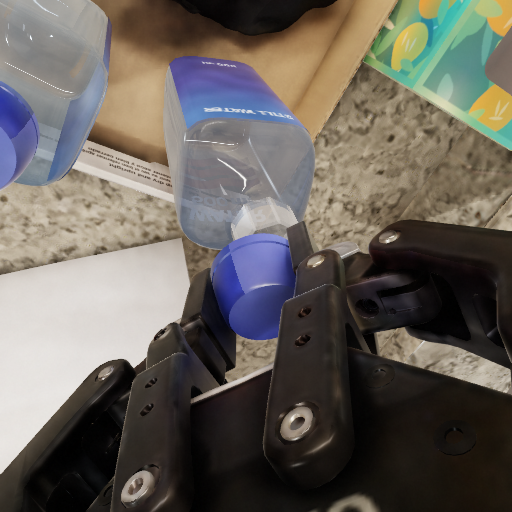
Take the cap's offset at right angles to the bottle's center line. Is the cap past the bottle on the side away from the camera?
No
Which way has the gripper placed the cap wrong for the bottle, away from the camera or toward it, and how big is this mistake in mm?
Toward the camera, 3.7 mm.
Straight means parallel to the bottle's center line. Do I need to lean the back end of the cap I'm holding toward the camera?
Yes.
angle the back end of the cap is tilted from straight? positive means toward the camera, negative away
-4°
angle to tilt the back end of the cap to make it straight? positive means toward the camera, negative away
+4°
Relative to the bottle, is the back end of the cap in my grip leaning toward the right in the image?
No
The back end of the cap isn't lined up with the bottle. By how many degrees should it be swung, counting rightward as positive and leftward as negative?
+2°
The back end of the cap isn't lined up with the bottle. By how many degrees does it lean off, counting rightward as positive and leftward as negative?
-2°
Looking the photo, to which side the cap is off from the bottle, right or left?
Left
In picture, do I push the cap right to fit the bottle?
Yes
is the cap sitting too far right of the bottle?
no
